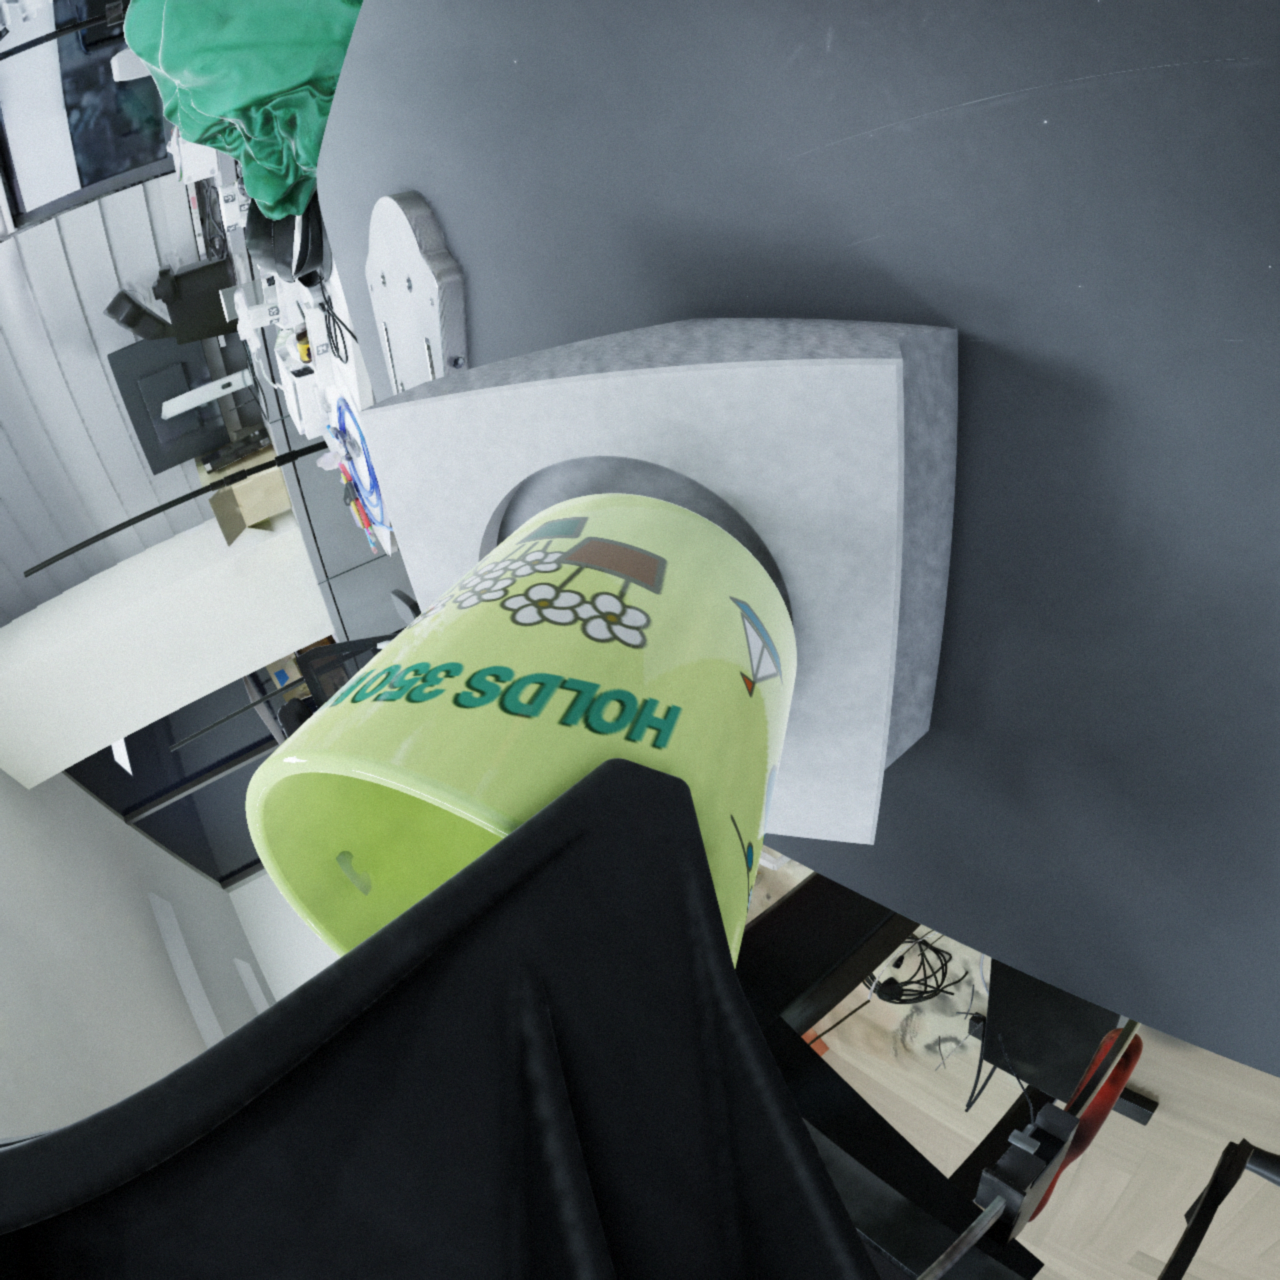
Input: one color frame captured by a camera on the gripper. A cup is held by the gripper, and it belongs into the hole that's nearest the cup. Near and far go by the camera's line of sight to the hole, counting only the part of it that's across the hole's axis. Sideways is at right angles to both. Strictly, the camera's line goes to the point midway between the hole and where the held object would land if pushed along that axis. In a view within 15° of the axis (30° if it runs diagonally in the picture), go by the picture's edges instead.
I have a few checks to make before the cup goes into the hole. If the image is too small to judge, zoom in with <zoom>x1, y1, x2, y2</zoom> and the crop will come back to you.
<zoom>330, 440, 1050, 1160</zoom>
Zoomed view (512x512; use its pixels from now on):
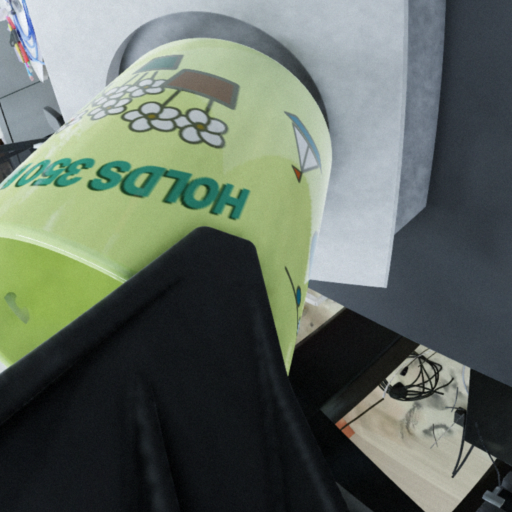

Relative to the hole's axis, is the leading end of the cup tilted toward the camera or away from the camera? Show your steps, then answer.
If it were straight, the cup would be seen about 40° from end-on
It's seen about 37° from end-on
Its tail end leans 40 - 37 = 3° toward the camera, so its leading end points away from the camera
=> away

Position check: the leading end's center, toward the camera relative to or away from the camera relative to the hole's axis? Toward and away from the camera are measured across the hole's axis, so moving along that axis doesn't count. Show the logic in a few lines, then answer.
Leading end at (216, 145), hole at (209, 126)
Gap along the axis ≈ 6.1 mm
Pushed straight in, it lands at (222, 136)
Its miss has a component of 1.8 px away from the camera
Scale that way ≈ 2.08 px/mm
Offset = 1.8 / 2.08 = 0.9 mm
=> away

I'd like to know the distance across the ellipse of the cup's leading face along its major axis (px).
227

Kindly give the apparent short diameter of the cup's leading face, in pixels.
182

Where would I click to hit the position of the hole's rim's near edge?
(266, 32)

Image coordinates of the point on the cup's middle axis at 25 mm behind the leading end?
(193, 186)

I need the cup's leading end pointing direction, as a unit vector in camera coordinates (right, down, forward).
[0.29, -0.52, 0.80]

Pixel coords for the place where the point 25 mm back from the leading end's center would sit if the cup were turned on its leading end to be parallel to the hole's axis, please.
(191, 188)

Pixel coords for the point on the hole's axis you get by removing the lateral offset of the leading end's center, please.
(203, 134)
